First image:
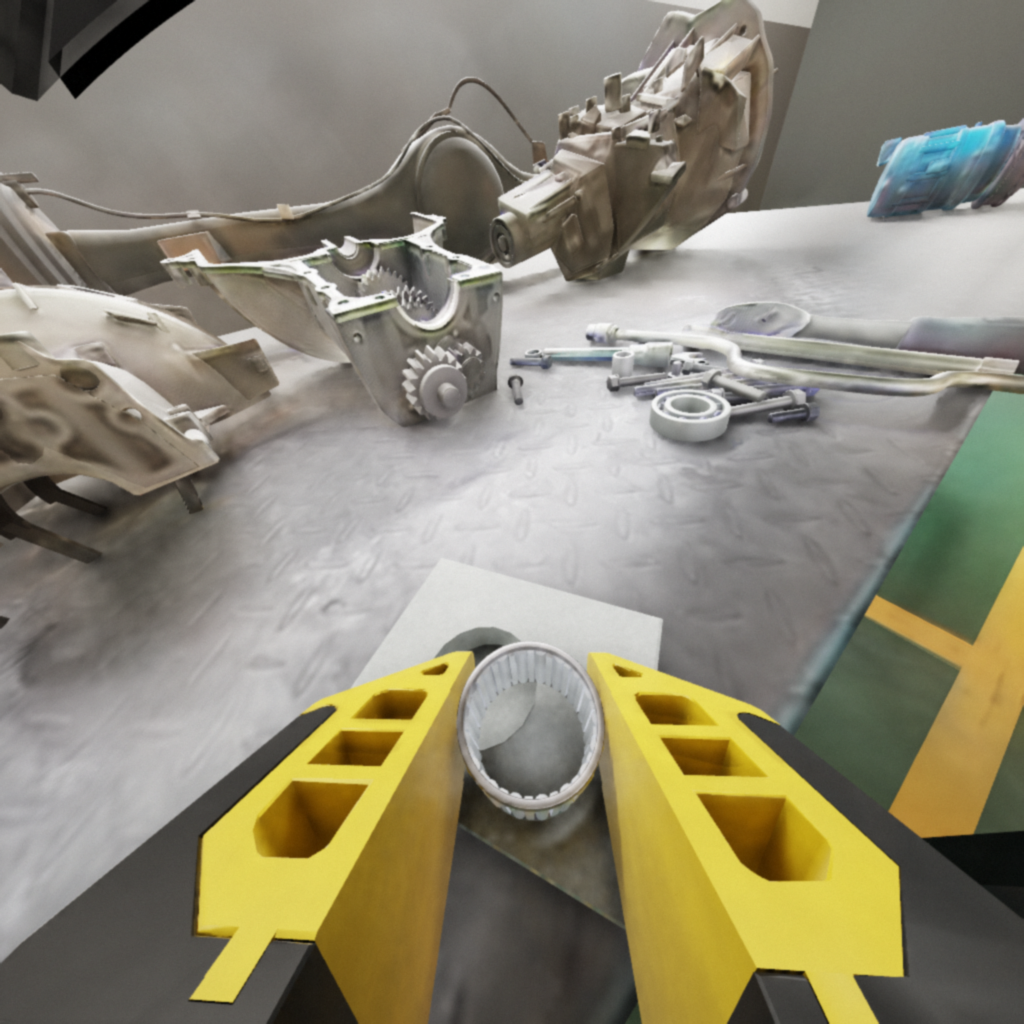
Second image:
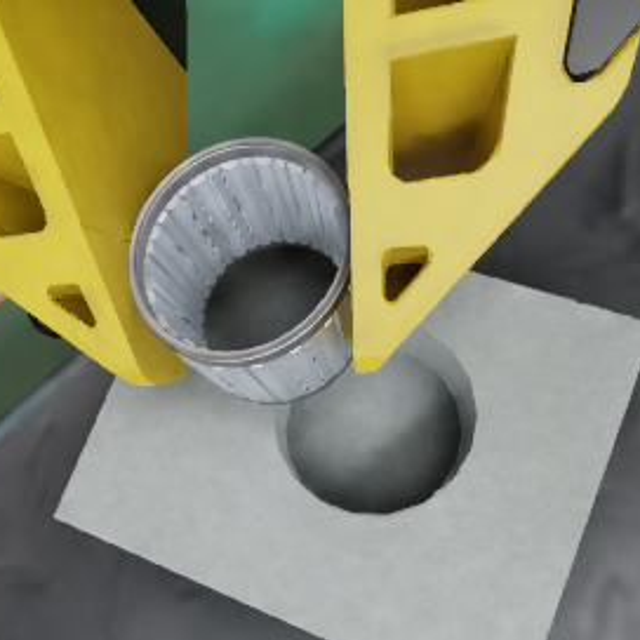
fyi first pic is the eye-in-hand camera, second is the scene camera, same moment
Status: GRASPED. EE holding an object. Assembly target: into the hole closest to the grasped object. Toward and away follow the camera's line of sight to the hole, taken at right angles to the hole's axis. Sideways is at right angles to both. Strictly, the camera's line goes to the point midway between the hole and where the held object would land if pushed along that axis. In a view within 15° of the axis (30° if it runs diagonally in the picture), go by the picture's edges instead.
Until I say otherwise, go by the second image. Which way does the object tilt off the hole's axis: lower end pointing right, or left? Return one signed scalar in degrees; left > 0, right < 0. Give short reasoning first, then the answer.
Lower end at (278, 320)
20 mm back along its center line: (241, 256)
If it were straight, that would be at (251, 254)
The difference has a component of 10.0 px left
At about 7.22 px/mm, that's 10.0 / 7.22 = 1.4 mm
Its tail end leans asin(1.4 / 20) = 4° that way, so its lower end points right
Final answer: -4
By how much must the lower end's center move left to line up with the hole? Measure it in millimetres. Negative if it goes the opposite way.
-12.3
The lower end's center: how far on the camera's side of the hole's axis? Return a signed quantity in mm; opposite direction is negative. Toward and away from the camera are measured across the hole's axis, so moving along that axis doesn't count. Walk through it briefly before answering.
The second image: lower end at (278, 320), hole at (372, 414)
The first image: lower end at (531, 739), hole at (479, 680)
Let g be the gap along the axis, d the offset away from the second image's camera, and s the offset to the right in the second image
s ≈ -12.3 mm
In the second image it looks 16.3 mm out along the axis: 0.25 g + 0.93 d + 0.28 s = 16.3
In the first image it looks -19.2 mm out along the axis: 0.4 g - 0.87 d + 0.31 s = -19.2
Solving: g = 4.9 mm, d = 19.9 mm
Final answer: -19.9
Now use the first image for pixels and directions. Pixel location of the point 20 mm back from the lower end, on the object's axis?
(529, 715)
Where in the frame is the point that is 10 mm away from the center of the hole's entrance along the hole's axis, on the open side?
(472, 668)
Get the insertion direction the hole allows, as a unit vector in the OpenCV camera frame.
[0.13, 0.73, 0.68]
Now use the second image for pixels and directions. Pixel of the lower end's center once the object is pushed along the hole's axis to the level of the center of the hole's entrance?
(283, 331)
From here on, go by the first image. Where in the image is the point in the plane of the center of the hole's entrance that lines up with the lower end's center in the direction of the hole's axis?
(532, 743)
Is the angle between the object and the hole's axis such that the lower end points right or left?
left
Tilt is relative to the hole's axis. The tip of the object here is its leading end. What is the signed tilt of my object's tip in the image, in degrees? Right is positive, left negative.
-4°
